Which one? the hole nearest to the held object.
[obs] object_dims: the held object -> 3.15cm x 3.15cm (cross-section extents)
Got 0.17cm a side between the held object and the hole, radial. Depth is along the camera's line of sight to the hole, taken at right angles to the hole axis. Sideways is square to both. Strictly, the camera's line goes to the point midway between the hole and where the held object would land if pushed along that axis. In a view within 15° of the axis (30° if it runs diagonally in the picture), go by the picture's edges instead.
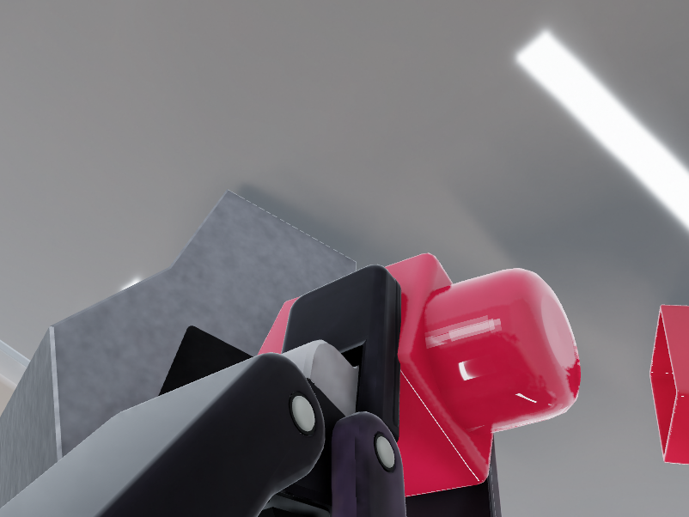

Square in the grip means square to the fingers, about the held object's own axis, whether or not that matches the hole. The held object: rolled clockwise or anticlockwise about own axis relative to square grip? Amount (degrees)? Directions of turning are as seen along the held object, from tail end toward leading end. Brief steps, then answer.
Across its leading end, its midline runs from (260, 347) to (340, 452)
Square in the fingers, that would run from (256, 355) to (342, 443)
So it's rolled about 8° clockwise
=> 8° clockwise

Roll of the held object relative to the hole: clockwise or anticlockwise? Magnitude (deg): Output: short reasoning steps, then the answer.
Across its leading end, its midline runs from (260, 347) to (340, 452)
Matched to the hole, that would run from (256, 356) to (343, 442)
So it's rolled about 9° clockwise
=> 9° clockwise

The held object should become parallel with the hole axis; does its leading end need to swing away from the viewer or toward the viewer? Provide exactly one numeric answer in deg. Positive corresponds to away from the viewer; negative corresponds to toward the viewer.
11

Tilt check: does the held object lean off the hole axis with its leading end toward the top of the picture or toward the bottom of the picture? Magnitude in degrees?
22° up

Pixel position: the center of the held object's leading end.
(301, 401)

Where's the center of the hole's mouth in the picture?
(231, 414)

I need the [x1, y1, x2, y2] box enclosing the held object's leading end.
[230, 299, 358, 514]

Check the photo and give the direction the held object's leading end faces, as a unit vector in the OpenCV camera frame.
[-0.81, 0.35, 0.48]

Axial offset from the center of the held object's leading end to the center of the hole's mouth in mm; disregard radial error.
22.3 mm

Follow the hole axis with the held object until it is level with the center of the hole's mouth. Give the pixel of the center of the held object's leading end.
(255, 443)

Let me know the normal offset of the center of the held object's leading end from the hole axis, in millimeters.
8.5
